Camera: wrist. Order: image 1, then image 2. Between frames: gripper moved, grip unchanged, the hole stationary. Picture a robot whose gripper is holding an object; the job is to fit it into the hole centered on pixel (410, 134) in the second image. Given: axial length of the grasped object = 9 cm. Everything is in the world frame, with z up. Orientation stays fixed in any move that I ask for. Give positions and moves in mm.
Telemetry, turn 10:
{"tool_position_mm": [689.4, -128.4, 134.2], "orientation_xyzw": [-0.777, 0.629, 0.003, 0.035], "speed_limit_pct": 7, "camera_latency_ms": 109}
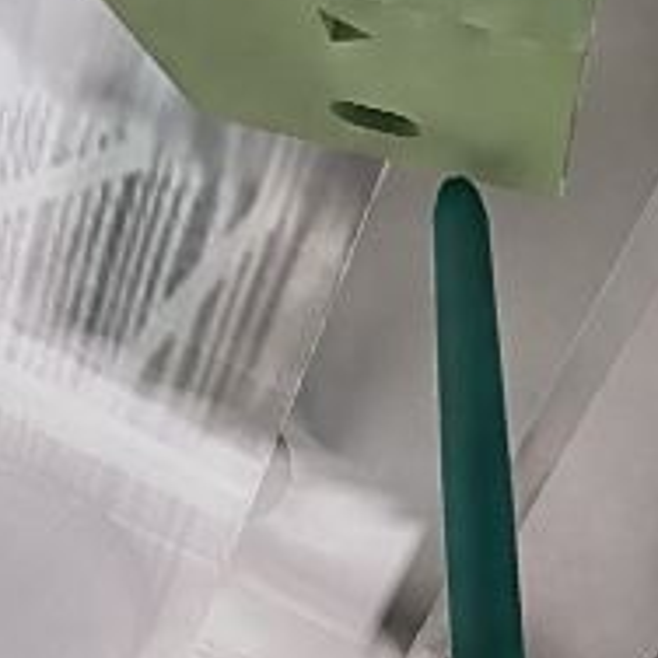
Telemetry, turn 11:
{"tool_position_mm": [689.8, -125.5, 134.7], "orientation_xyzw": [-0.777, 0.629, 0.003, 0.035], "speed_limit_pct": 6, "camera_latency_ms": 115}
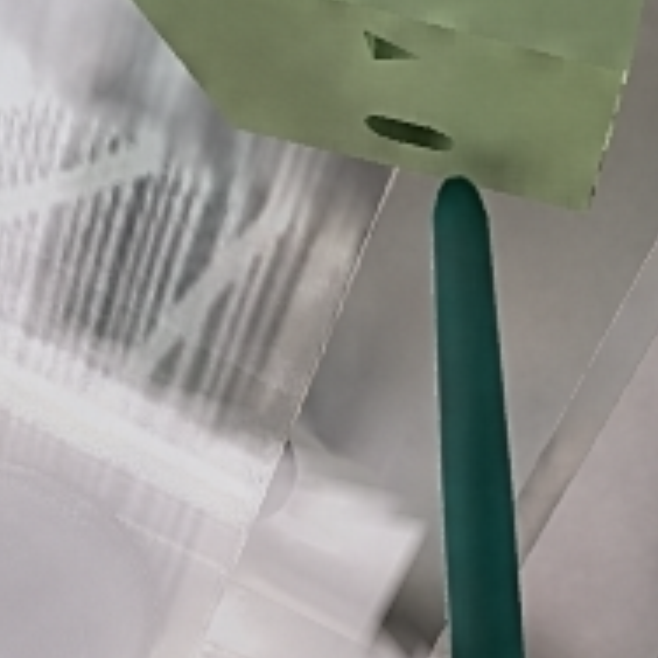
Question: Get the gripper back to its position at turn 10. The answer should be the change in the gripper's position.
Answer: [-0.4, -2.9, -0.5]
